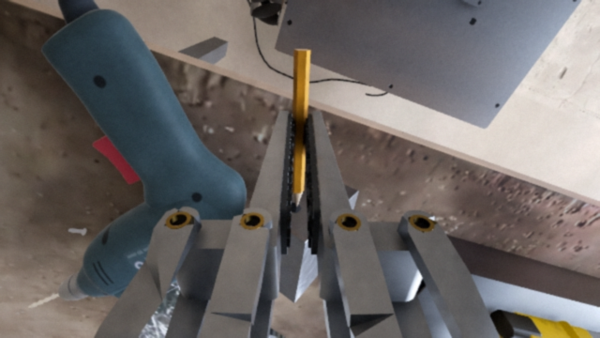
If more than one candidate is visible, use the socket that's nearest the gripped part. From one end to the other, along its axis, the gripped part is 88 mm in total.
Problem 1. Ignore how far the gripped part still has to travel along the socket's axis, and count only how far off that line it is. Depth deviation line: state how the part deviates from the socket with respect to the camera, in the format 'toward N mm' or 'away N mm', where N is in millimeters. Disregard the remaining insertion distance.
toward 2.4 mm
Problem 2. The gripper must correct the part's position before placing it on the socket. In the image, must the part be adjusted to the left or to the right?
To the left
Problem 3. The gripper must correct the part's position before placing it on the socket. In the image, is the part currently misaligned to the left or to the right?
To the right
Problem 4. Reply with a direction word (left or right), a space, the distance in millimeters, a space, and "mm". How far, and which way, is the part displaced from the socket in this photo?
right 2.6 mm
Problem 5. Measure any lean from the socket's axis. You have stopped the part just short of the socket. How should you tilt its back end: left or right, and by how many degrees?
Right, 5°
